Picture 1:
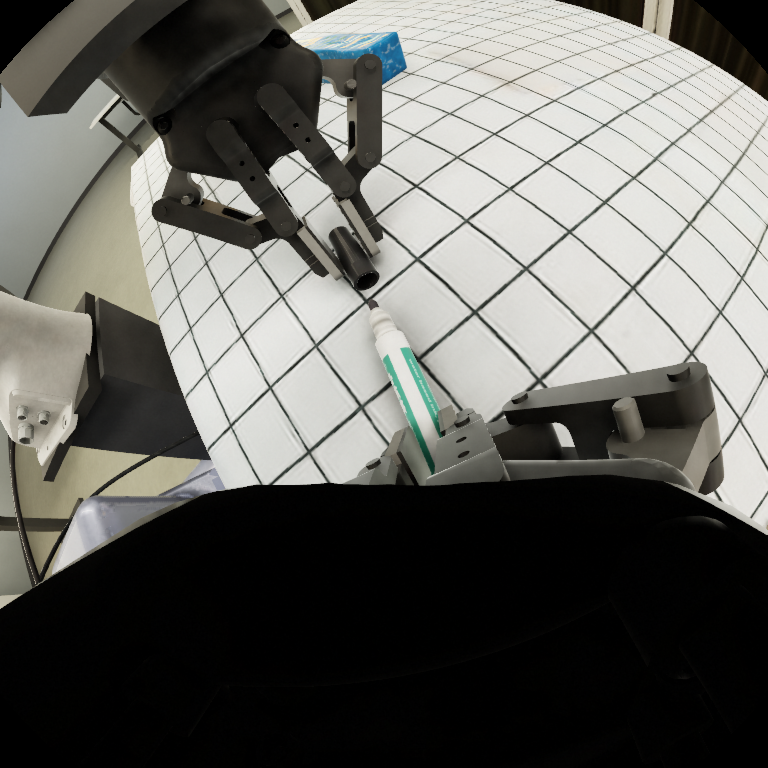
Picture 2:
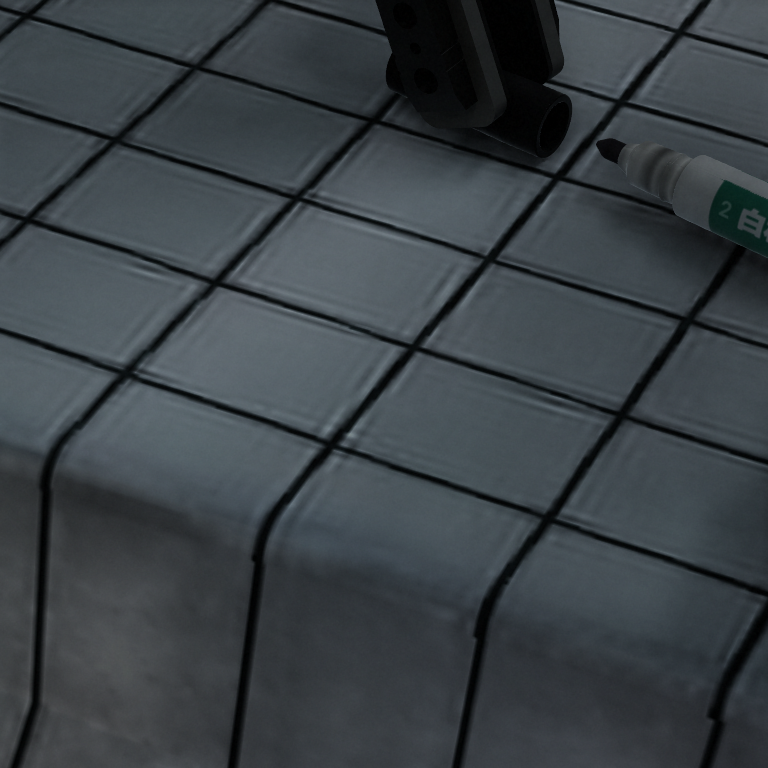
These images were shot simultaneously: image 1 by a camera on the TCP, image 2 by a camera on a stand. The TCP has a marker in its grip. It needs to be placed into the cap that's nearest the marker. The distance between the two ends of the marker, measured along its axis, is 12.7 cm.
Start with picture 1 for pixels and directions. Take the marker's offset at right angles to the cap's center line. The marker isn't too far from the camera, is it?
No, it isn't.
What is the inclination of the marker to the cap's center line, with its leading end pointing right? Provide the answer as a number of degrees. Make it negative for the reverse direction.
4
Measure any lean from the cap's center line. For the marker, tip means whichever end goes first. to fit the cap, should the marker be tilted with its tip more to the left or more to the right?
left
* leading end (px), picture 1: (370, 299)
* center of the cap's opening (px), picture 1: (367, 281)
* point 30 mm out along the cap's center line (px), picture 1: (391, 321)
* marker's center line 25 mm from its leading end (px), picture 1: (388, 337)
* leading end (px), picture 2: (597, 143)
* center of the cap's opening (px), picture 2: (554, 126)
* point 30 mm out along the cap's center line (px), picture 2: (665, 173)
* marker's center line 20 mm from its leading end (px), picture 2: (669, 175)
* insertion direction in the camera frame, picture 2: [-0.81, -0.39, 0.44]
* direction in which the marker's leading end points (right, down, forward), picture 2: [-0.77, -0.40, 0.50]
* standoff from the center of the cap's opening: 13.5 mm
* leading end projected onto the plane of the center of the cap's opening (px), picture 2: (547, 122)
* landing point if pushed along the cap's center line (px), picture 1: (360, 281)
